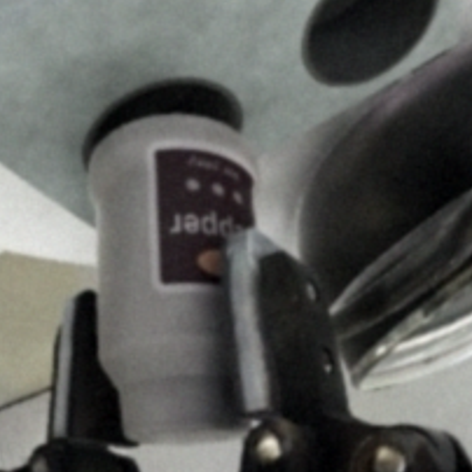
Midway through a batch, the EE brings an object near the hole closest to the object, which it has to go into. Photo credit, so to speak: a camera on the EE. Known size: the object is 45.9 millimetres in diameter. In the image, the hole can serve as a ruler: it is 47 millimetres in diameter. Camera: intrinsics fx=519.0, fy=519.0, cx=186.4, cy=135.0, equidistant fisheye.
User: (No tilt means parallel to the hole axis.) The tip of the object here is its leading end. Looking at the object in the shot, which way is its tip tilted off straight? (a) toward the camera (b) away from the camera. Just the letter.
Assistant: b
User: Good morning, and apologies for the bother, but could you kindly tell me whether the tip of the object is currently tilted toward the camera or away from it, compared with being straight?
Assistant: Away
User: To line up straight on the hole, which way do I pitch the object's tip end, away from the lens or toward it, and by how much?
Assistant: Toward the lens, 4°
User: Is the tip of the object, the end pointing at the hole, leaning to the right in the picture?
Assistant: Yes
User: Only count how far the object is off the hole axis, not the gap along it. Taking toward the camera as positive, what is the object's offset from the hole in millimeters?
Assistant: 8 mm
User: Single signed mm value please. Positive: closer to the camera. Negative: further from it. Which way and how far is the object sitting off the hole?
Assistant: 8
